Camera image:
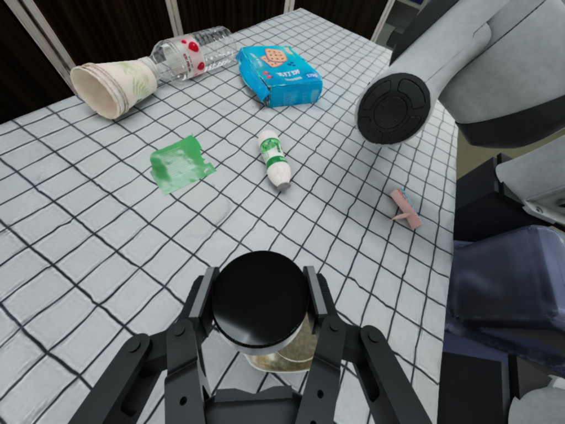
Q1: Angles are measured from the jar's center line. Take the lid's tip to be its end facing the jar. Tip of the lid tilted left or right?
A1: Right

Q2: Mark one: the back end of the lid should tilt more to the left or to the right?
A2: right

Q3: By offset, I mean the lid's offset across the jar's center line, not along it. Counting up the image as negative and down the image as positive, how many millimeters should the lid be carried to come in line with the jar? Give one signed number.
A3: +12.5 mm

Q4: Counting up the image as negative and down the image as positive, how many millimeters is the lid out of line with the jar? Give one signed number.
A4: -12.5 mm

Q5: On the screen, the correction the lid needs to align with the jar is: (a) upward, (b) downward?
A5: (b) downward

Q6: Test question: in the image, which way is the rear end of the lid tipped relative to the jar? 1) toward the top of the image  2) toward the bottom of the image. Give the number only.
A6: 1

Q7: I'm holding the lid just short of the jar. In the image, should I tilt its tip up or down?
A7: Up

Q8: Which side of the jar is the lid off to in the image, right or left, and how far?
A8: Left, 31.5 mm

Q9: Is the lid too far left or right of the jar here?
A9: left

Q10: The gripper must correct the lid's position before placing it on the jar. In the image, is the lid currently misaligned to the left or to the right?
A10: To the left
